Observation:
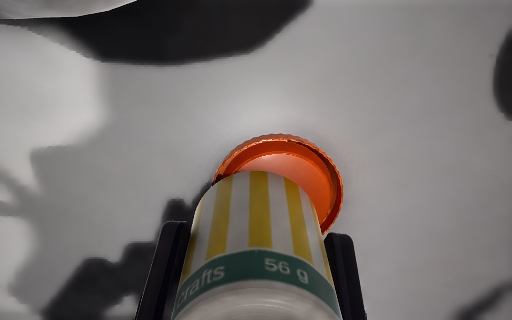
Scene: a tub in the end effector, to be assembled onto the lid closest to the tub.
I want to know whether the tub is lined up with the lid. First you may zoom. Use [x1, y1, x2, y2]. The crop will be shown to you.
[130, 80, 370, 320]
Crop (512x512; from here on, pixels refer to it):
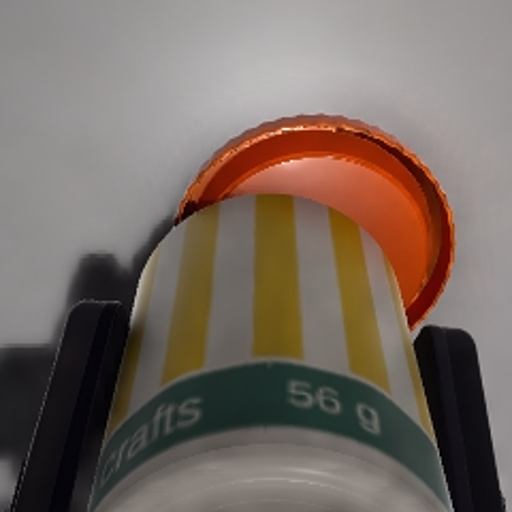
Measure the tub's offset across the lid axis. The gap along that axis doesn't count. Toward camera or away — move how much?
6.4 mm toward the camera.
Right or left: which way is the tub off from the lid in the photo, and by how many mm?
Left, 8.9 mm
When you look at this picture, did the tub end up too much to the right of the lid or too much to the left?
left
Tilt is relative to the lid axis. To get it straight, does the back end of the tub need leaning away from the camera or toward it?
Away from the camera
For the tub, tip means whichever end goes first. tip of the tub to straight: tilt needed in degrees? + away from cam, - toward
-7°
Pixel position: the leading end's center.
(268, 318)
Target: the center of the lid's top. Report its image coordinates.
(313, 260)
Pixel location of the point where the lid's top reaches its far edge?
(320, 354)
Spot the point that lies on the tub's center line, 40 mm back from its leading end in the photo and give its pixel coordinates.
(269, 503)
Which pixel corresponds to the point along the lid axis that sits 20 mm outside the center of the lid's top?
(324, 331)
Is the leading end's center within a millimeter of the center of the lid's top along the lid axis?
no
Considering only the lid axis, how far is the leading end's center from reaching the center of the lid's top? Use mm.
7.2 mm
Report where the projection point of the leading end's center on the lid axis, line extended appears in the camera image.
(317, 283)
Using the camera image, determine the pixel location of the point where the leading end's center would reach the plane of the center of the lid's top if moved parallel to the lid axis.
(267, 294)
